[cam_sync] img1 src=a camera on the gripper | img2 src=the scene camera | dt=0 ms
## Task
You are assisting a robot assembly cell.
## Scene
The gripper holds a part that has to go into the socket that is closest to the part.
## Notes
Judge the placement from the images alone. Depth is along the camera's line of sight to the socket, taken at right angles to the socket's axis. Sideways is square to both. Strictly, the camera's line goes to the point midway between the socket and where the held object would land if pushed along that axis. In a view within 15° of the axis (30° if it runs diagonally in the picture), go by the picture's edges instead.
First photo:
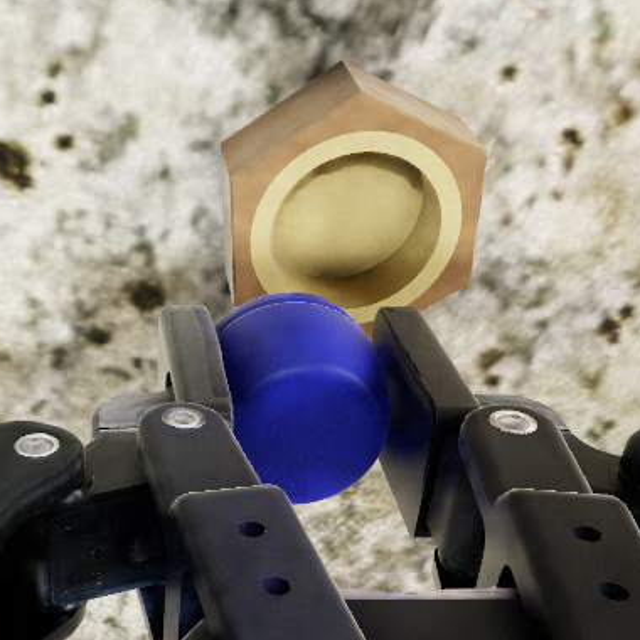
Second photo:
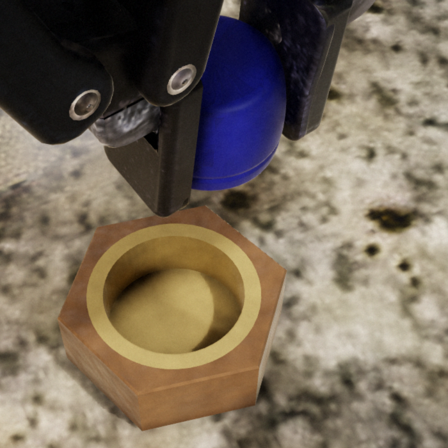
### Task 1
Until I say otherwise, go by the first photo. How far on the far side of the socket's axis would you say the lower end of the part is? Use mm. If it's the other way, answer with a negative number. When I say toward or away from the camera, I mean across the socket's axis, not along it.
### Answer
2

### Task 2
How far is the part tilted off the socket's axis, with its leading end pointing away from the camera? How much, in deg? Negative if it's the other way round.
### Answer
4

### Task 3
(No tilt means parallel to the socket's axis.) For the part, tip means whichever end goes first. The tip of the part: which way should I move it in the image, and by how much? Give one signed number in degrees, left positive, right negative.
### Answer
-2°

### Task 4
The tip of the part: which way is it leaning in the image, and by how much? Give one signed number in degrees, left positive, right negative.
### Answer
2°

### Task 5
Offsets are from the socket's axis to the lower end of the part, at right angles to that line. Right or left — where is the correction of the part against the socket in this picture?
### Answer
Right

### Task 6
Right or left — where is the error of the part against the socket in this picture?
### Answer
Left
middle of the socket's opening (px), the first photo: [355, 234]
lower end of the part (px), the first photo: [280, 368]
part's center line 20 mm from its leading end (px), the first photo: [299, 428]
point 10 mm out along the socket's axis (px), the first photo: [366, 258]
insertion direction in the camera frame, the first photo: [-0.01, -0.61, 0.79]
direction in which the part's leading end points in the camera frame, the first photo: [-0.01, -0.55, 0.84]
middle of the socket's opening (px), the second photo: [173, 292]
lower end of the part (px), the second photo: [206, 137]
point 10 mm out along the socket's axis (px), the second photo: [172, 267]
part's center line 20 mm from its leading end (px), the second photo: [212, 70]
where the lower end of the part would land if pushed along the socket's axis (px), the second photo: [206, 226]
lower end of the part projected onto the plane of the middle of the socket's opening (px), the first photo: [257, 283]
